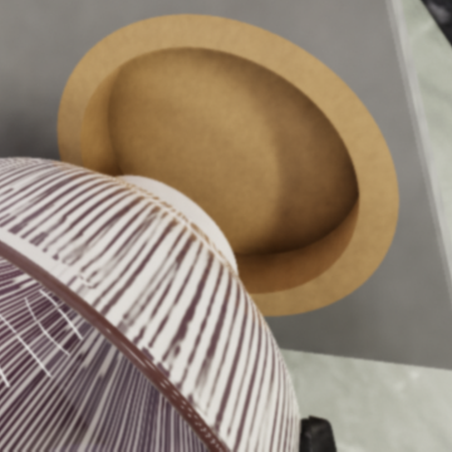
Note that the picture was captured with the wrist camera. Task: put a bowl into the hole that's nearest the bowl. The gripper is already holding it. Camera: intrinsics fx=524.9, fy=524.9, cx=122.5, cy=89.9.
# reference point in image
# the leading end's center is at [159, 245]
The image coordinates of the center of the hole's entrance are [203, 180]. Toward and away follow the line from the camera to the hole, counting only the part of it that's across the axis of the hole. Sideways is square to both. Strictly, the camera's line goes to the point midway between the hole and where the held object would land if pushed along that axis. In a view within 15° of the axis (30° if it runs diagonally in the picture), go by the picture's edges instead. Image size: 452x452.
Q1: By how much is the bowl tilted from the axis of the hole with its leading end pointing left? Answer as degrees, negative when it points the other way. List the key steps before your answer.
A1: Leading end at [159, 245]
50 mm back along its center line: [50, 390]
If it were straight, that would be at [67, 395]
The difference has a component of 17.7 px left
At about 4.65 px/mm, that's 17.7 / 4.65 = 3.8 mm
Its rear end leans asin(3.8 / 50) = 4° that way, so its leading end points right
Answer: -4
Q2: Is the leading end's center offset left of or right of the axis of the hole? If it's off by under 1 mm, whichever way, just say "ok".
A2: Left
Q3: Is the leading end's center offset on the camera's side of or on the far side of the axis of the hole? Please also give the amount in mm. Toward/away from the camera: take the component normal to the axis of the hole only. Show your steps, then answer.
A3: Leading end at [159, 245], hole at [203, 180]
Gap along the axis ≈ 2.9 mm
Pushed straight in, it lands at [162, 238]
Its miss has a component of 70.5 px away from the camera
Scale that way ≈ 2.58 px/mm
Offset = 70.5 / 2.58 = 27.3 mm
Answer: Far side, 27.3 mm
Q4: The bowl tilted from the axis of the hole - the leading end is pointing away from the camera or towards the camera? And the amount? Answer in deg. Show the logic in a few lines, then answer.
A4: Leading end at [159, 245]
50 mm back along its center line: [50, 390]
If it were straight, that would be at [67, 395]
The difference has a component of 8.8 px away from the camera
At about 2.2 px/mm, that's 8.8 / 2.2 = 4.0 mm
Its rear end leans asin(4.0 / 50) = 5° that way, so its leading end points towards the camera
Answer: Towards, 5 degrees
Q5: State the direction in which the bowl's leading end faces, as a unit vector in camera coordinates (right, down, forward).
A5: [0.54, -0.44, 0.72]
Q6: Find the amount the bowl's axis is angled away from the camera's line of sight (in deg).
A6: 53 degrees
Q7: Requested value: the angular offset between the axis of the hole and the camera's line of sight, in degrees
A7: 40 degrees
